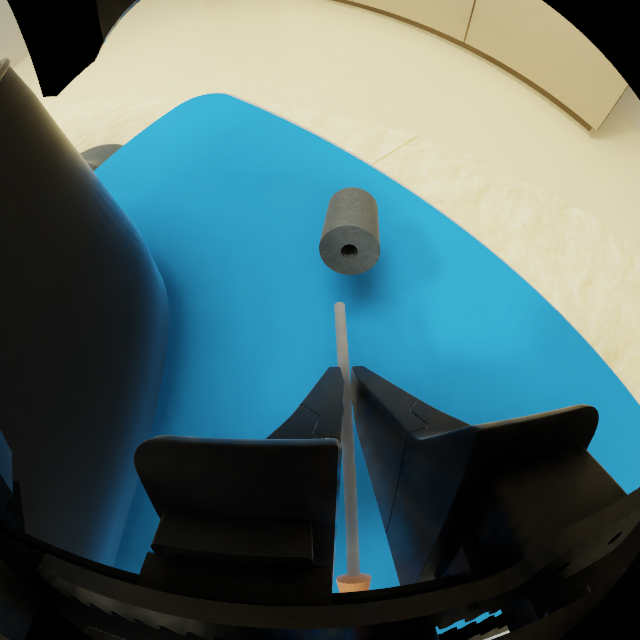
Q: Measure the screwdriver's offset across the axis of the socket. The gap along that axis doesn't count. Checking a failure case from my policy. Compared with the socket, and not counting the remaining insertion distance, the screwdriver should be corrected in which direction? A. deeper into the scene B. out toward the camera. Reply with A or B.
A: B
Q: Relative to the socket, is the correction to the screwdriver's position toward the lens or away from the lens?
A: Toward the lens
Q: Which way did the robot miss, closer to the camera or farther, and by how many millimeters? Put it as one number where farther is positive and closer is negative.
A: +8.4 mm
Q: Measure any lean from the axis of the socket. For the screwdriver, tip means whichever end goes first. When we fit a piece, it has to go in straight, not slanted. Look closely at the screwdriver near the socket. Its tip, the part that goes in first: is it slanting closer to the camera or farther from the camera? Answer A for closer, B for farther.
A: A
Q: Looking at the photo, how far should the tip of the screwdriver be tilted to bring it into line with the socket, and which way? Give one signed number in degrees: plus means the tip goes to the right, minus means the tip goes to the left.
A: 8.9°
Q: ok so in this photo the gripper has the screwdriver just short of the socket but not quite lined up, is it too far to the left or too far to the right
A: too far to the left
